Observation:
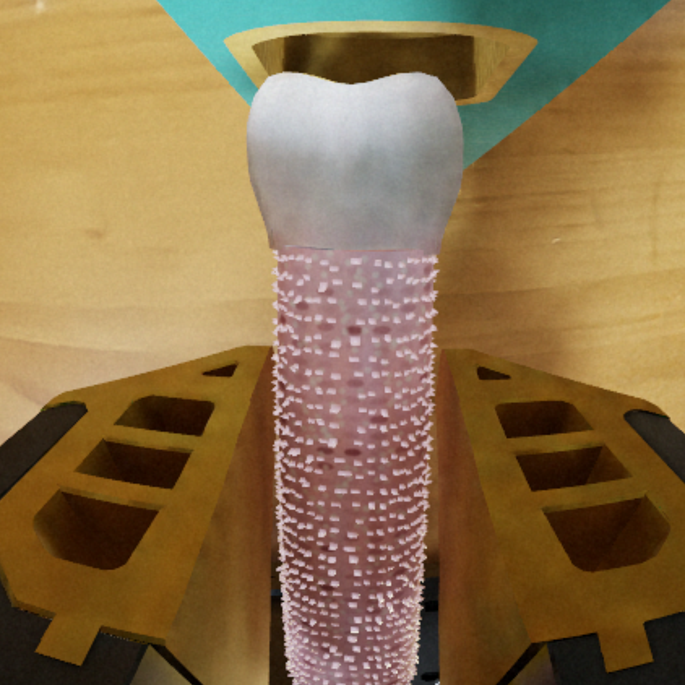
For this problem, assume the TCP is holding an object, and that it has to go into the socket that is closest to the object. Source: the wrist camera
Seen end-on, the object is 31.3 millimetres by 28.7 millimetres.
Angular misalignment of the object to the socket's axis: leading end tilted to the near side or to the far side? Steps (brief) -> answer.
Leading end at (361, 90)
50 mm back along its center line: (356, 414)
If it were straight, that would be at (361, 424)
The difference has a component of 8.4 px to the far side
At about 1.99 px/mm, that's 8.4 / 1.99 = 4.2 mm
Its back end leans asin(4.2 / 50) = 5° that way, so its leading end points to the near side
So: Near side
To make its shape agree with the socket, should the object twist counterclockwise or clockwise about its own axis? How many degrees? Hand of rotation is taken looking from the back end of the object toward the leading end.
Clockwise, 4°
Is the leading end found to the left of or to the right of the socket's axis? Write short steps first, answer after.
Leading end at (361, 90), socket at (379, 74)
Gap along the axis ≈ 1.6 mm
Pushed straight in, it lands at (361, 79)
Its miss has a component of 18.0 px left
Scale that way ≈ 6.73 px/mm
Offset = 18.0 / 6.73 = 2.7 mm
So: Left
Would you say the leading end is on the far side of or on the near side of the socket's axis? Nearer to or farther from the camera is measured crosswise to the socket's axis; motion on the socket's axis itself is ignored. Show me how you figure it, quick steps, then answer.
Leading end at (361, 90), socket at (379, 74)
Gap along the axis ≈ 1.6 mm
Pushed straight in, it lands at (361, 79)
Its miss has a component of 5.2 px to the far side
Scale that way ≈ 1.87 px/mm
Offset = 5.2 / 1.87 = 2.8 mm
So: Far side
